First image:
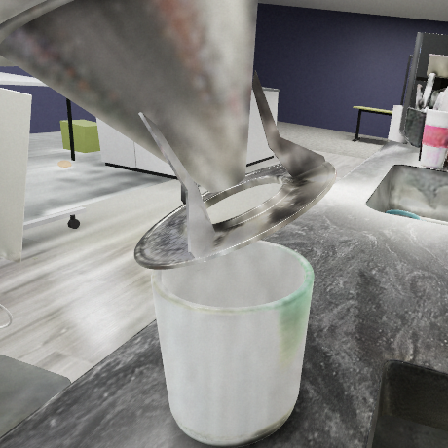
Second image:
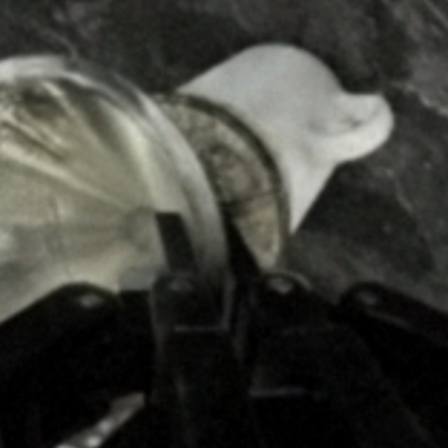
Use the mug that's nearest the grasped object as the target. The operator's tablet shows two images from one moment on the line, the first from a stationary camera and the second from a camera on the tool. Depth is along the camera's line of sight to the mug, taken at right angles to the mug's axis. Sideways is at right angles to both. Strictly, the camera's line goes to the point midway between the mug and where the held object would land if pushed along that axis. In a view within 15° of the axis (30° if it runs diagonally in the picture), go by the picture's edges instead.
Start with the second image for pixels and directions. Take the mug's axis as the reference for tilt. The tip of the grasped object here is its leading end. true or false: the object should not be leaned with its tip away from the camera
true
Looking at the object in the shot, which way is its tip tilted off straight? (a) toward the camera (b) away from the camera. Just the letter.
b
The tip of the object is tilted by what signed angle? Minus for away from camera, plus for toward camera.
-24°
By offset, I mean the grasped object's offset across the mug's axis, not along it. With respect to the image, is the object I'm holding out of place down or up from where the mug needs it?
up
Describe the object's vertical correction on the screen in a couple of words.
Move it down
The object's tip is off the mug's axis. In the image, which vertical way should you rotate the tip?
Up
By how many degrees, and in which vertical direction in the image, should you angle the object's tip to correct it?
11° up
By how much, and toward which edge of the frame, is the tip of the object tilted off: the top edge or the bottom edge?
11° toward the bottom edge
